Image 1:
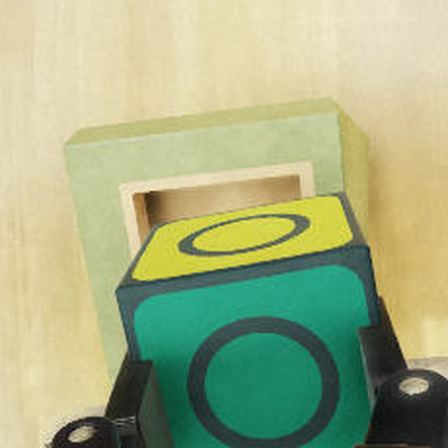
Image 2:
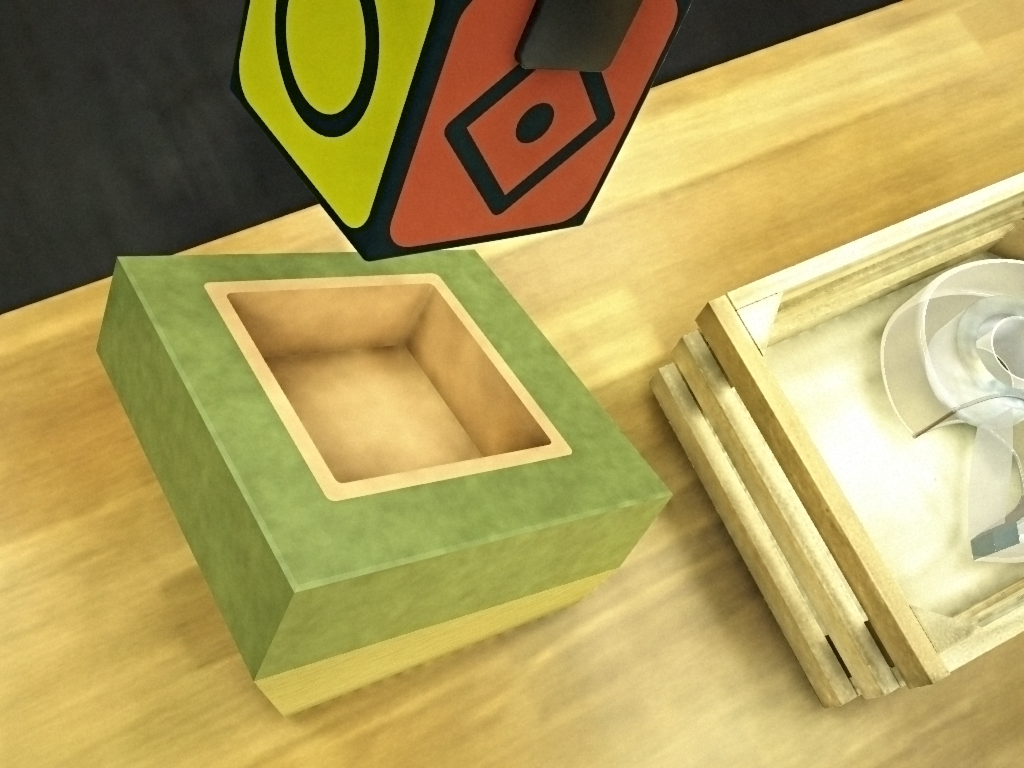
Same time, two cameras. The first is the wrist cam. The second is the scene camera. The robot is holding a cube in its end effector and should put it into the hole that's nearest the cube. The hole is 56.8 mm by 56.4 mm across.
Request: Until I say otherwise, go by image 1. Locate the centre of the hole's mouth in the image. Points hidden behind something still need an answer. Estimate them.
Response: (226, 262)
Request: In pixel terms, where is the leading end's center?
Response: (265, 298)
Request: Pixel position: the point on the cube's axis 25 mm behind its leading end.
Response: (263, 332)
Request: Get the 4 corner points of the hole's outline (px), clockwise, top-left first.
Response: (131, 193), (301, 173), (317, 327), (158, 343)
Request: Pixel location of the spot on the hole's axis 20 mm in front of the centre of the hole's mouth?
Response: (224, 286)
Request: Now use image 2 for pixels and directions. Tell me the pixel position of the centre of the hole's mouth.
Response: (392, 369)
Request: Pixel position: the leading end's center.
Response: (409, 160)
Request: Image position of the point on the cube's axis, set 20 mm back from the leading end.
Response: (437, 71)
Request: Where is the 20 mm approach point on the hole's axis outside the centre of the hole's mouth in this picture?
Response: (423, 300)
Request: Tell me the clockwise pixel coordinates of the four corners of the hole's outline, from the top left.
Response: (224, 292), (432, 283), (554, 444), (338, 484)
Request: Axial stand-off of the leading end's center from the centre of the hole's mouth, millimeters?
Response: 45.7 mm
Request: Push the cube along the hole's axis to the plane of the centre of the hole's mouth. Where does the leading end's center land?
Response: (339, 331)
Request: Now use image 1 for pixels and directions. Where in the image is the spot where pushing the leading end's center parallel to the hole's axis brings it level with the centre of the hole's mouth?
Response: (263, 240)
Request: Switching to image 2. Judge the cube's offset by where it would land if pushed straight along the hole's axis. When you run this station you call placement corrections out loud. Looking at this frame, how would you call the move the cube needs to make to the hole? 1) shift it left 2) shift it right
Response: 2
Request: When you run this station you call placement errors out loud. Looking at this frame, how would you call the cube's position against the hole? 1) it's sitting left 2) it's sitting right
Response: 1
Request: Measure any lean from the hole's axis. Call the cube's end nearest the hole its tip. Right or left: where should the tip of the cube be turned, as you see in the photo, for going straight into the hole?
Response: left
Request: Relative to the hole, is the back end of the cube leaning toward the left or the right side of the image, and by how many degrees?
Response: Toward the left side, 3 degrees
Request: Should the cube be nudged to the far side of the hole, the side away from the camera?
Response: No
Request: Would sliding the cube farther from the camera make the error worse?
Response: Yes
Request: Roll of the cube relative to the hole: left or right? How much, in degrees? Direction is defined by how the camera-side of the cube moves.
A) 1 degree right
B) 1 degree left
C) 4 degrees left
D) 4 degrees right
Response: D
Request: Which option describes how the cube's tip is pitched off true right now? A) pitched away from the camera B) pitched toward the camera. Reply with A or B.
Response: A
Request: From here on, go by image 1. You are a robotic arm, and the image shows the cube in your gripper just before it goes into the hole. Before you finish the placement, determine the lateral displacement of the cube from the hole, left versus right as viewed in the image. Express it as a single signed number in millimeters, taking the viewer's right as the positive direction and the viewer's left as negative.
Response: +12.3 mm
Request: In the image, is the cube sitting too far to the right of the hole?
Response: Yes
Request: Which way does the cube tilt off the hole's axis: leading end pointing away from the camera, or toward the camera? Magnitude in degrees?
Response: 5 degrees away
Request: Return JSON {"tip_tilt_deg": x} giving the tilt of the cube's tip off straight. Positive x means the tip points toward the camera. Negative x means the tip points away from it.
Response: {"tip_tilt_deg": -5}
